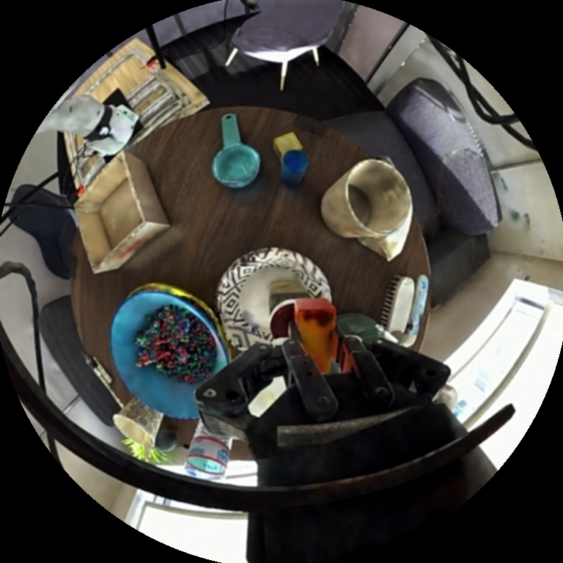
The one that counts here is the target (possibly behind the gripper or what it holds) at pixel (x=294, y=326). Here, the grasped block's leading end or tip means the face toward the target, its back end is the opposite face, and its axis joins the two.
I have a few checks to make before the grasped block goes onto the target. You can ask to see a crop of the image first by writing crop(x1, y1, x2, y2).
crop(250, 270, 380, 400)
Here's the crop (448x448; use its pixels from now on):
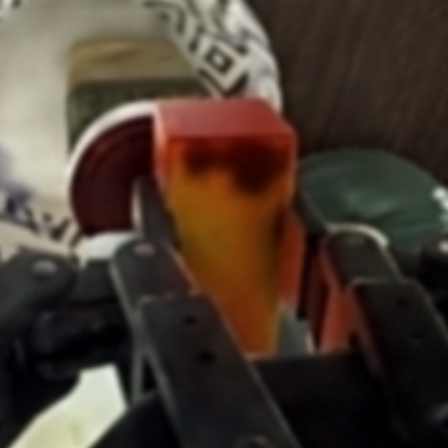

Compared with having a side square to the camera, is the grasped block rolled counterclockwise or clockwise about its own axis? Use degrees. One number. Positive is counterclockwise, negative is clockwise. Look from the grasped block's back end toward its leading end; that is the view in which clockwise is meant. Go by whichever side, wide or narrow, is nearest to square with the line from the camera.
-21

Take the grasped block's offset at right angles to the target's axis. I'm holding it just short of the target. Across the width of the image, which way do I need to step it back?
To the left.

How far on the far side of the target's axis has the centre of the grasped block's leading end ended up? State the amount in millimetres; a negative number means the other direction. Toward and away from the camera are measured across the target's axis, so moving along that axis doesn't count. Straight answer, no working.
8
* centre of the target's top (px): [153, 193]
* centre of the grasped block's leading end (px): [206, 205]
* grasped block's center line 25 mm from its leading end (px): [223, 250]
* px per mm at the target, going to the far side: 3.4
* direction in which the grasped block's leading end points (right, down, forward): [-0.02, -0.20, 0.98]
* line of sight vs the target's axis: 25°
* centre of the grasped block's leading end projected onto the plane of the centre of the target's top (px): [205, 202]
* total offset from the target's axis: 14 mm
